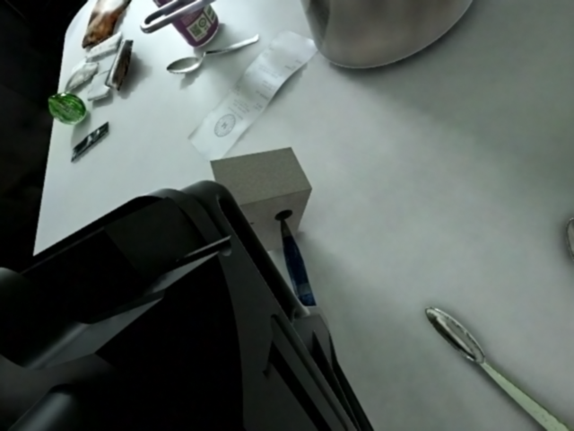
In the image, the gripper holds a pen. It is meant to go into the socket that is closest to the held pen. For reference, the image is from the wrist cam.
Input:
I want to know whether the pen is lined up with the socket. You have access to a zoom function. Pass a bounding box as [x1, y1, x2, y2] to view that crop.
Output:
[240, 180, 340, 280]
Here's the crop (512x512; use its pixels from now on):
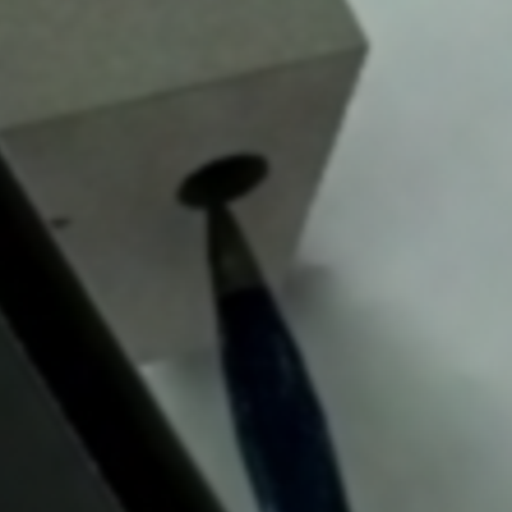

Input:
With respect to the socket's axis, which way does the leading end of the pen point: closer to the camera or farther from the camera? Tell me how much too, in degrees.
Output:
4 deg closer

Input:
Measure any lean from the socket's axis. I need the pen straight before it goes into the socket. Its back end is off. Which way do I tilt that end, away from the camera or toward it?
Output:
Toward the camera.

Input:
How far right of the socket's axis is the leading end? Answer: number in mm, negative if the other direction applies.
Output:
-2.0

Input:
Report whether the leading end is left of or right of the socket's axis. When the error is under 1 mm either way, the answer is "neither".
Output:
Left

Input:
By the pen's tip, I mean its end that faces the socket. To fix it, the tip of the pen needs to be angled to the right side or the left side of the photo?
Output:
It needs to be angled to the left side.

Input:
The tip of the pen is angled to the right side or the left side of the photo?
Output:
It is angled to the right side.

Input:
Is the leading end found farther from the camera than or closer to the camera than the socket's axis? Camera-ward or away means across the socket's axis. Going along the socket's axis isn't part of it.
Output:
Farther

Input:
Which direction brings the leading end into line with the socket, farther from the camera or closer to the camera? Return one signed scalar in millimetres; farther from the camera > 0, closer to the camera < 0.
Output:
-3.5
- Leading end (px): (213, 199)
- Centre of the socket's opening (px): (222, 181)
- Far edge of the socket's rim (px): (230, 201)
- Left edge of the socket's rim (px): (177, 200)
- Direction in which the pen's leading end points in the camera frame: [-0.27, -0.89, 0.38]

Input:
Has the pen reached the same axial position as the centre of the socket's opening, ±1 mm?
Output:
Yes
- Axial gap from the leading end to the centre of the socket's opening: 0.2 mm
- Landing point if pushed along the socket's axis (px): (213, 198)
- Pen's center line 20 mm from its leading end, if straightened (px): (268, 331)
